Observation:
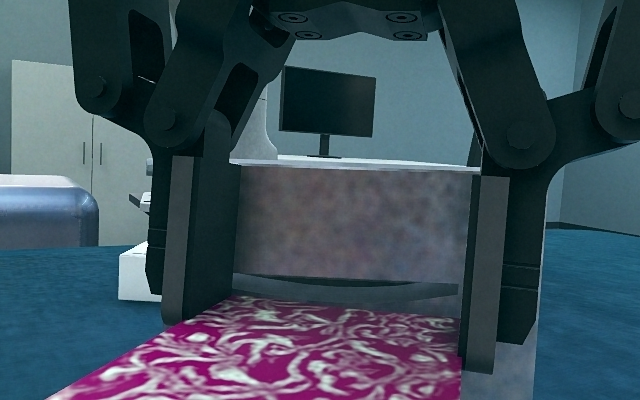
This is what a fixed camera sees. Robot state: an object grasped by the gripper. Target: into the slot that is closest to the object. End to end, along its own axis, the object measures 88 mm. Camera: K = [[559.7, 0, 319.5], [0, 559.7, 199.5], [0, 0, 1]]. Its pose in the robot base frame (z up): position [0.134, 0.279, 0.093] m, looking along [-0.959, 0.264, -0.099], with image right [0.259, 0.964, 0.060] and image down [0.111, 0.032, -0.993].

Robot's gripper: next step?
Swing the object's back end 15° to the right and 3° further from the camera, pivoting on its leading end. Then slide it straight in.

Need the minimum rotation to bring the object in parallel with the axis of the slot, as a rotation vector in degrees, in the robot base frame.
[0, 0, 15]

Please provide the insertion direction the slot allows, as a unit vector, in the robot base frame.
[-0.97, 0.25, 0.00]
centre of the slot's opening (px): (338, 290)
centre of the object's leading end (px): (341, 306)
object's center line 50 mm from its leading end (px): (269, 394)
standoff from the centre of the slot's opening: 1.22 cm
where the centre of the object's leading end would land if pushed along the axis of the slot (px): (339, 293)
